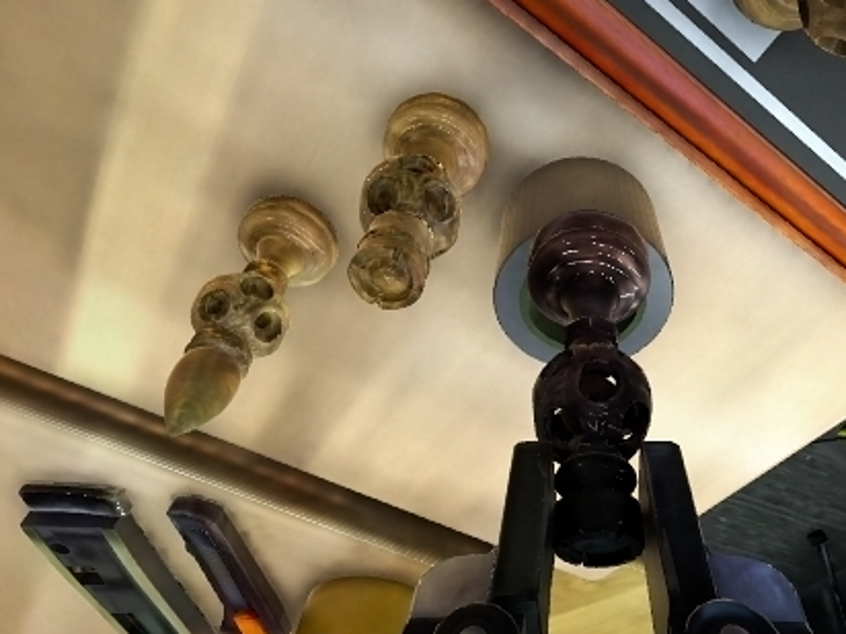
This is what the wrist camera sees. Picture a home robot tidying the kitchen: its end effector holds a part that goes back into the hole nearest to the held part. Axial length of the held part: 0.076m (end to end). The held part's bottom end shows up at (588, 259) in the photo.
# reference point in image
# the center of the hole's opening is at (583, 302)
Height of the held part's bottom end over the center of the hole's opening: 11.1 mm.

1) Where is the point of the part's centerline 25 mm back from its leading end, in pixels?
(591, 332)
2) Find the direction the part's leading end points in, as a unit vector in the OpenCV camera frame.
[0.01, -0.78, 0.63]
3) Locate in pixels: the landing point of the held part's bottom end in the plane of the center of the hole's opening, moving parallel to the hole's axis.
(586, 237)
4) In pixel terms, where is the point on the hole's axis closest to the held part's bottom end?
(585, 326)
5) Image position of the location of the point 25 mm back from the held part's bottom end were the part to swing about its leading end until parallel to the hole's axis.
(593, 319)
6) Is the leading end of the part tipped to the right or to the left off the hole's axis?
Right
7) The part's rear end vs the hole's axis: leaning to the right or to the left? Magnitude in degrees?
Left, 2 deg
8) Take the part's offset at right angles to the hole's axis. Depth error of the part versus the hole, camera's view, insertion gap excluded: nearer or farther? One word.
nearer
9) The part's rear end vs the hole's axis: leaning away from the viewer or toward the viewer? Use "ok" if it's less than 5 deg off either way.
Away
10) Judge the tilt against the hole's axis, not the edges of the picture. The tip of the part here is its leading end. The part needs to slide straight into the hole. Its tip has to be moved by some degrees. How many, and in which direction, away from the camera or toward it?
8 degrees, away from the camera.
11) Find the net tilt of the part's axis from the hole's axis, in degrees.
9 deg
